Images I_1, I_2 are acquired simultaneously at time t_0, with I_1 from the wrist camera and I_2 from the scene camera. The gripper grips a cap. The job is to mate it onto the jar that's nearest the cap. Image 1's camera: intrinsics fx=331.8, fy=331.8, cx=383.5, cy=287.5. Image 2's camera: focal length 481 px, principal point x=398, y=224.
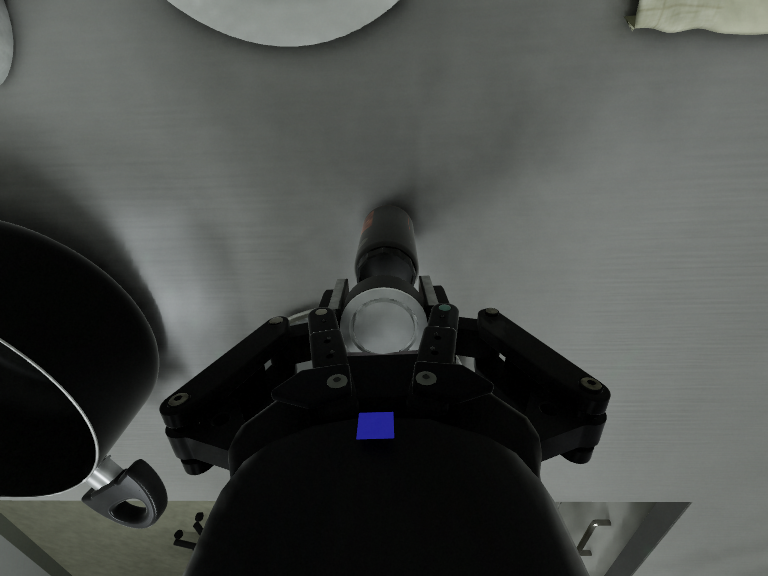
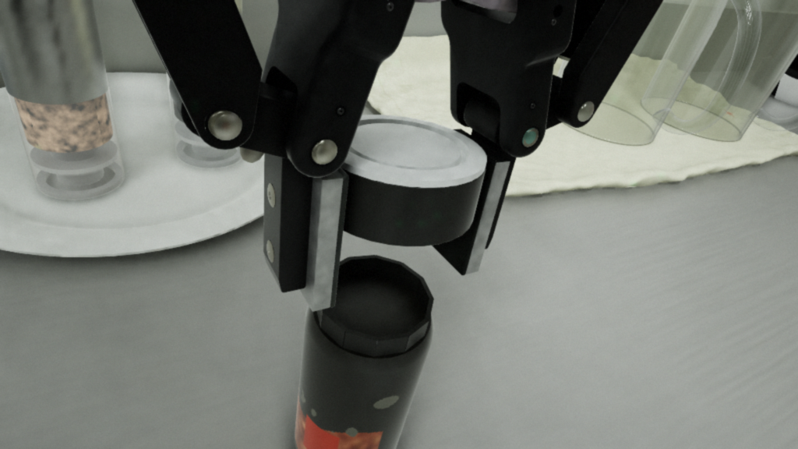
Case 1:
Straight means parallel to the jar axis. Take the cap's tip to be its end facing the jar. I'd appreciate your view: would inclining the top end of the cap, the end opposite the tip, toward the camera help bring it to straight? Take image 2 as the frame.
Yes
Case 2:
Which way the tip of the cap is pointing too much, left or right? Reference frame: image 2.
It points too much to the right.
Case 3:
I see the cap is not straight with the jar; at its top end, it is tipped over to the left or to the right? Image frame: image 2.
It is tipped to the left.
